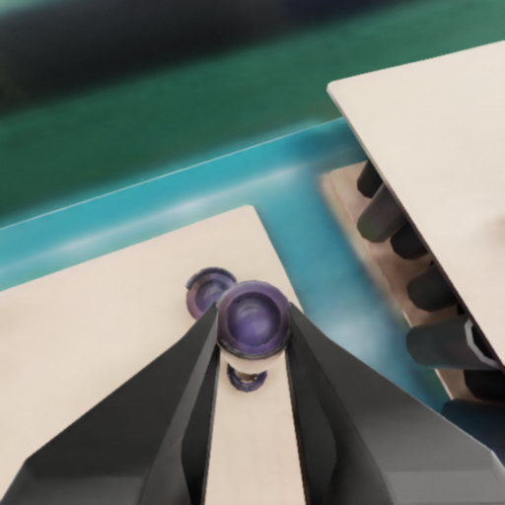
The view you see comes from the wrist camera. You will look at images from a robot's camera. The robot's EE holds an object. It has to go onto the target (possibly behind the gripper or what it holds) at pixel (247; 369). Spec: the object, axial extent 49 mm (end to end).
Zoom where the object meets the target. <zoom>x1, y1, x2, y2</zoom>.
<zoom>170, 270, 300, 400</zoom>
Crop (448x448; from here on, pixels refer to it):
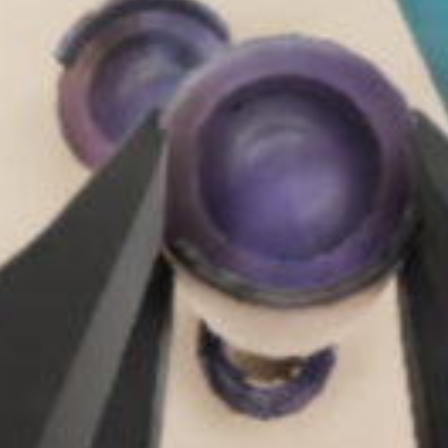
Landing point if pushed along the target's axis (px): (283, 260)
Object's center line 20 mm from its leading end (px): (284, 213)

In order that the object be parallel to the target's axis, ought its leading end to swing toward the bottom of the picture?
No

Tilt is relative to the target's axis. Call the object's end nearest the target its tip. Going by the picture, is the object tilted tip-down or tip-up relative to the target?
tip-down

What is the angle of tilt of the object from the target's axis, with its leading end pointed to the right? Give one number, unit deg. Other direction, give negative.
-1
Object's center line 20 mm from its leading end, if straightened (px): (281, 231)

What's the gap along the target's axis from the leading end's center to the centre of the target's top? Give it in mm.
Hard to tell when looking along the axis: probably 29 to 48 mm. A look from the side would settle it.
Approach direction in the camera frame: [0.01, 0.38, 0.93]
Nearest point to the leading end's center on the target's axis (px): (260, 344)
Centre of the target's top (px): (266, 341)
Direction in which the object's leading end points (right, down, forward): [-0.01, 0.48, 0.88]

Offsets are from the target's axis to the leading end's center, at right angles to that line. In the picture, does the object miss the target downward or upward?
It misses upward in the picture.

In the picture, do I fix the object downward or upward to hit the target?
Fix it downward in the picture.
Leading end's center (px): (282, 244)
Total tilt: 6°
